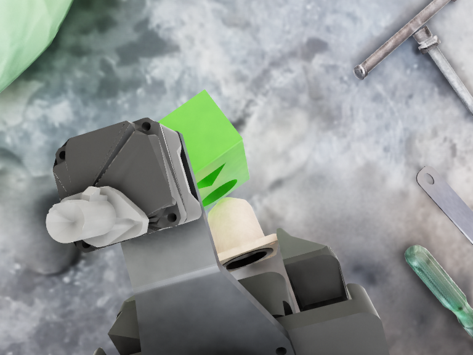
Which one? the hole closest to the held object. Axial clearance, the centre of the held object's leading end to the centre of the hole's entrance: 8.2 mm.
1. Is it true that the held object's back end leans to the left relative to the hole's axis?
yes
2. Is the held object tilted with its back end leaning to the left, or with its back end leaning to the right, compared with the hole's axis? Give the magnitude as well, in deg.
left, 14°
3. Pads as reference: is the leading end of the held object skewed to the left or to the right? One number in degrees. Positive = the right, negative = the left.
-7
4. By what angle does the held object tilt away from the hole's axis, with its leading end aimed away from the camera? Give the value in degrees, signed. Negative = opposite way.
13
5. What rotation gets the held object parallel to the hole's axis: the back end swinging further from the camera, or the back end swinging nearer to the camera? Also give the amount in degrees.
further, 13°
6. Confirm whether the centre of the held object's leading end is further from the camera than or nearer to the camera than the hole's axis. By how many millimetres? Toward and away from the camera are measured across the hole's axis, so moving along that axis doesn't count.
Can't tell exactly from this view: probably between 16.0 mm nearer and 1.0 mm nearer. A closer look or another angle would help.
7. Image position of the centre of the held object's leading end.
[224, 200]
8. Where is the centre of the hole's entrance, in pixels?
[218, 193]
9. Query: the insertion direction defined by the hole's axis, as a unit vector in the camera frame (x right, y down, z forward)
[-0.58, -0.79, 0.21]
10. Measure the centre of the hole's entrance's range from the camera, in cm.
23.1 cm
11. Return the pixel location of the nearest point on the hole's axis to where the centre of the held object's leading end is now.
[225, 202]
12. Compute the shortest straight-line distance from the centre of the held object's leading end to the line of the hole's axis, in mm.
9.0 mm
